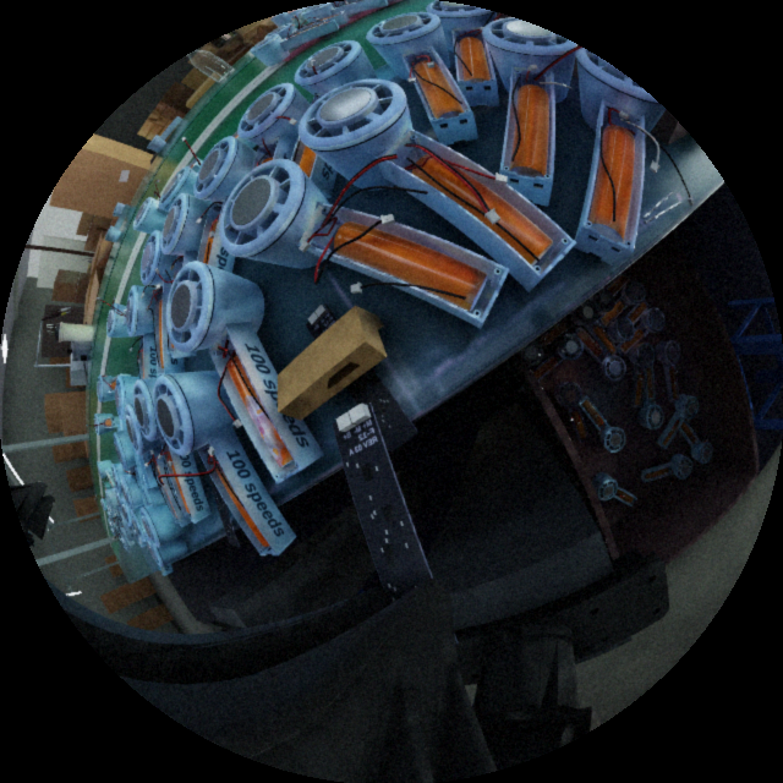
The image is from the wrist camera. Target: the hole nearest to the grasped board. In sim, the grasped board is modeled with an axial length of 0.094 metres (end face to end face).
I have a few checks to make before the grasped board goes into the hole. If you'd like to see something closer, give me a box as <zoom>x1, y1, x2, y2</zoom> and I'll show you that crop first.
<zoom>210, 250, 630, 670</zoom>
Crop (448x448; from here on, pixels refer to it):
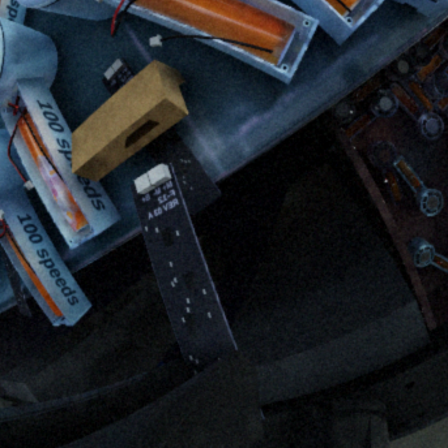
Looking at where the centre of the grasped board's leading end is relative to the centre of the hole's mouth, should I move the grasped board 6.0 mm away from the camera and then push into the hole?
Not yet. Tilt the grasped board's tail end 3.5° left and 8.3° toward the camera, pivoting on its leading end. Then make that move, and guide it straight in.
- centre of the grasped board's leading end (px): (146, 173)
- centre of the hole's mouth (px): (138, 134)
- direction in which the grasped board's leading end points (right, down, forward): [-0.32, -0.84, 0.43]
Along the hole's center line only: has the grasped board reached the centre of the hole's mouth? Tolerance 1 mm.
no
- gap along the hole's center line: 23.9 mm
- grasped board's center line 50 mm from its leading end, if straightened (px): (180, 315)
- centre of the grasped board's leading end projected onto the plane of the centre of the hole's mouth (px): (136, 124)
